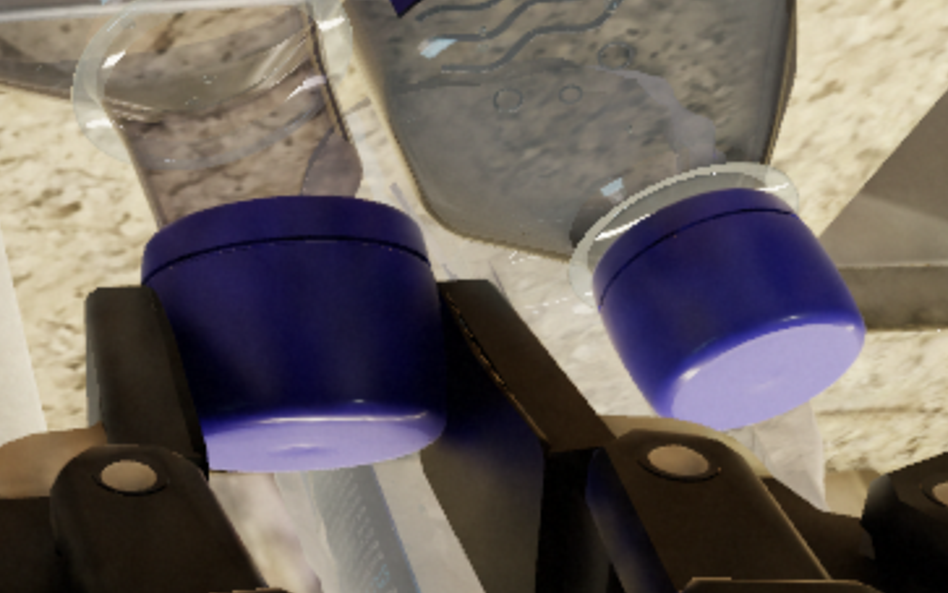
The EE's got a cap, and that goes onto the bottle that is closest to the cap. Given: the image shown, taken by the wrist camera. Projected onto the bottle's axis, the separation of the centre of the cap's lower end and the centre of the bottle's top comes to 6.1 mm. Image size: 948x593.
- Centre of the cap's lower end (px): (279, 240)
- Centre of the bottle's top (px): (259, 198)
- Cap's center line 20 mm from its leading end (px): (298, 430)
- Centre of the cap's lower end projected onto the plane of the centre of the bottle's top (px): (263, 195)
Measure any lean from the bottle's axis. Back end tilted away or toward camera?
away
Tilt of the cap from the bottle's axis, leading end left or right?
Right
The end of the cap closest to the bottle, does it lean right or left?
It leans right.
